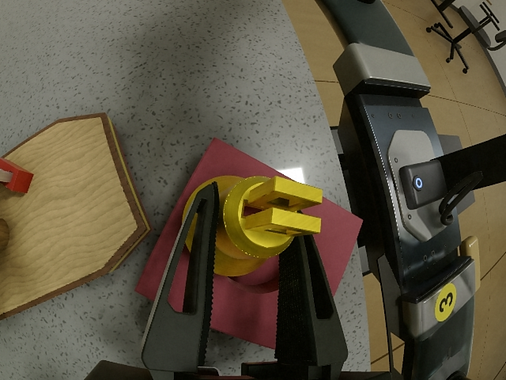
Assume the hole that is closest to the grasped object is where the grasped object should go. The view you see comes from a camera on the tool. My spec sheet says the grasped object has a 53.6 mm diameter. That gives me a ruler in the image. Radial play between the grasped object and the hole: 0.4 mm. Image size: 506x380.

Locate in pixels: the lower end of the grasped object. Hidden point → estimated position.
[233, 225]
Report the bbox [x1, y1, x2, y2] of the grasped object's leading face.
[182, 175, 277, 275]
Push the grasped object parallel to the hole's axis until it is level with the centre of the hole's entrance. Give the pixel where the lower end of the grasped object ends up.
[230, 225]
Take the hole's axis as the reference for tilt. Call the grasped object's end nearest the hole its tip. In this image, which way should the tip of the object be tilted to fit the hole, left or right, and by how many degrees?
Right, 11 degrees
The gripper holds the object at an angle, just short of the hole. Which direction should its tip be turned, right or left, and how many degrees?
Right, 11 degrees
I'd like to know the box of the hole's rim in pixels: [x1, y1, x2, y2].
[215, 201, 305, 293]
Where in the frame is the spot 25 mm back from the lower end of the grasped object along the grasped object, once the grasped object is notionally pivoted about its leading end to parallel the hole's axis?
[241, 223]
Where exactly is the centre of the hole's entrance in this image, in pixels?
[262, 247]
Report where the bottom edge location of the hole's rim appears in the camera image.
[262, 293]
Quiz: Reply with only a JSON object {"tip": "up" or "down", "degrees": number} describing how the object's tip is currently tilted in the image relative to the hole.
{"tip": "down", "degrees": 4}
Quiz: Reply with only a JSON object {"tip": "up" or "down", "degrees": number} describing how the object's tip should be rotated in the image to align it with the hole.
{"tip": "up", "degrees": 4}
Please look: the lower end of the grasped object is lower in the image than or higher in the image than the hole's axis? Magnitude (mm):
12.7 mm higher
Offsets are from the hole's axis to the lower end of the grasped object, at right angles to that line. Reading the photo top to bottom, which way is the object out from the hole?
Toward the top
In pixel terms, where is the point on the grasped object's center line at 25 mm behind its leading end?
[252, 219]
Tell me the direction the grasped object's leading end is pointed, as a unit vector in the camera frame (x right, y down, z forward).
[-0.40, 0.23, 0.89]
